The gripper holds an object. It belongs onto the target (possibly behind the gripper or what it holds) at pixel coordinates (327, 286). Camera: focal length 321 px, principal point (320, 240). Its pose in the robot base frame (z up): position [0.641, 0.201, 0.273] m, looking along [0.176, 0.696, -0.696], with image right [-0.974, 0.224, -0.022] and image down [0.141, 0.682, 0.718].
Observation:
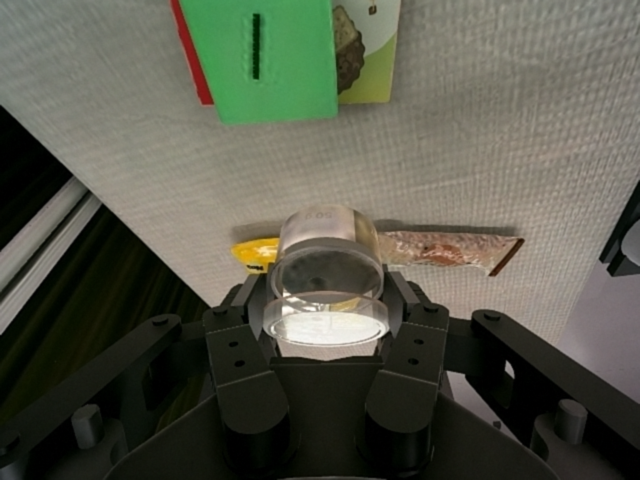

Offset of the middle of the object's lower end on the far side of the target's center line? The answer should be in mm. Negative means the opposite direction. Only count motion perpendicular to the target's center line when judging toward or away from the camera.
6.4

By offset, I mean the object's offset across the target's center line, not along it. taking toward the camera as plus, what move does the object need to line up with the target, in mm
+6.4 mm

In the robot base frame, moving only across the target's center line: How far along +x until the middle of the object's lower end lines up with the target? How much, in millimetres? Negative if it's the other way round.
-2.0

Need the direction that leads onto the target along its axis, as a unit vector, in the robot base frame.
[0.00, 0.00, -1.00]

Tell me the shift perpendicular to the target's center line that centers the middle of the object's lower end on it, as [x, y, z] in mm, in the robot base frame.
[-2.0, -6.1, 0.0]

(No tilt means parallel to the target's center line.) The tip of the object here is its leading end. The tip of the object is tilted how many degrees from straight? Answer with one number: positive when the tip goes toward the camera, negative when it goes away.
+12°

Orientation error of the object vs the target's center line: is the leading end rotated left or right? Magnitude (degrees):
1° left

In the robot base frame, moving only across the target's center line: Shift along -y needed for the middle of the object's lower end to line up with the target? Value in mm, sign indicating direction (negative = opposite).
6.1

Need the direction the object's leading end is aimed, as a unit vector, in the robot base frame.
[-0.03, -0.20, -0.98]
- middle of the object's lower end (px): (326, 315)
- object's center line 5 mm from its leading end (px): (326, 325)
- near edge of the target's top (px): (328, 247)
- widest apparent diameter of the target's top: 115 px
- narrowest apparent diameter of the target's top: 69 px
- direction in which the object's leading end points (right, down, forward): [0.01, -0.85, 0.53]
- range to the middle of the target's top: 16.7 cm
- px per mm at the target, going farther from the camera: 1.1
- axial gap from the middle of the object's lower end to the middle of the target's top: 13.1 mm
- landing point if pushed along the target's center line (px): (326, 294)
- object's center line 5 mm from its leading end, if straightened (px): (326, 324)
